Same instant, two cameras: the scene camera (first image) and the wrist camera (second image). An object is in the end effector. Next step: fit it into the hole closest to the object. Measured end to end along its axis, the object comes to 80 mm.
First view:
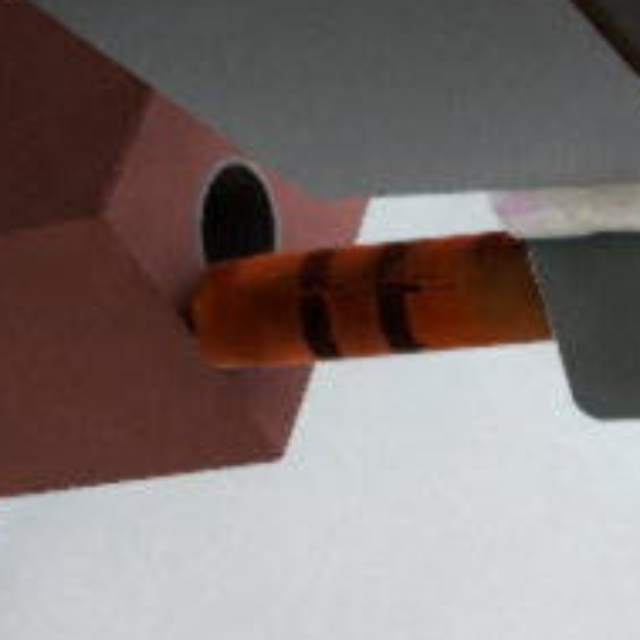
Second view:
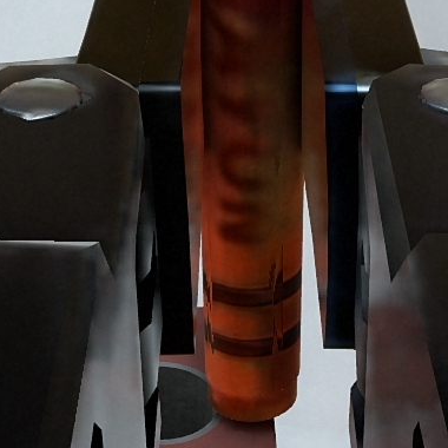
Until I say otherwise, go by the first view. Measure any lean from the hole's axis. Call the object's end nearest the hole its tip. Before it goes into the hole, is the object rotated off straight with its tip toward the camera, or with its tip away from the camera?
It's rotated with its tip toward the camera.
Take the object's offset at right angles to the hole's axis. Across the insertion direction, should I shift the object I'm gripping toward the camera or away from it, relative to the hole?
I should shift it away from the camera.
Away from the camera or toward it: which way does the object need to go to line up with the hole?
away
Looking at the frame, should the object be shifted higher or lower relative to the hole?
Higher
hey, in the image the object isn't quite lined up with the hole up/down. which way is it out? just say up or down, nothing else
down
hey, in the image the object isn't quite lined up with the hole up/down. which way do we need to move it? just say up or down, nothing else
up
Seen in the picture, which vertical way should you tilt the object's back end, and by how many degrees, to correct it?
Up, 3°
